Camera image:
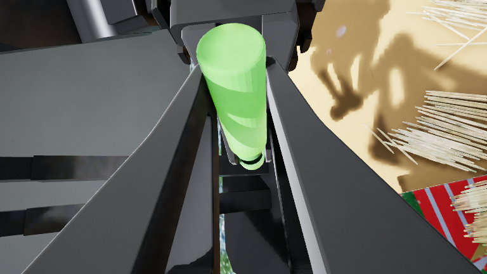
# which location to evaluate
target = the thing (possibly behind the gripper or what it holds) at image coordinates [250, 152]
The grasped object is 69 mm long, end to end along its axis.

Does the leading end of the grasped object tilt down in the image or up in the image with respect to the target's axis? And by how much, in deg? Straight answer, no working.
Down, 13.7°

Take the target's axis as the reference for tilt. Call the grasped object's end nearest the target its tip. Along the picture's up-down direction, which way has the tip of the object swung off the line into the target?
Downward

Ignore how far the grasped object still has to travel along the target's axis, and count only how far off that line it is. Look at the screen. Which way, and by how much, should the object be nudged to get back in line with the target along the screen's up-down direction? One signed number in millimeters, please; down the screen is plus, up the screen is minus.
-2 mm

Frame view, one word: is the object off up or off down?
down
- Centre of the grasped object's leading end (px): (248, 147)
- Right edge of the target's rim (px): (262, 152)
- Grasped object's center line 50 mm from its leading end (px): (237, 88)
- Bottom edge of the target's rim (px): (250, 164)
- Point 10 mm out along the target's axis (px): (249, 149)
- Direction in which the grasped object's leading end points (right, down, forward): [0.09, 0.44, 0.89]
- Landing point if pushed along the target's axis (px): (250, 154)
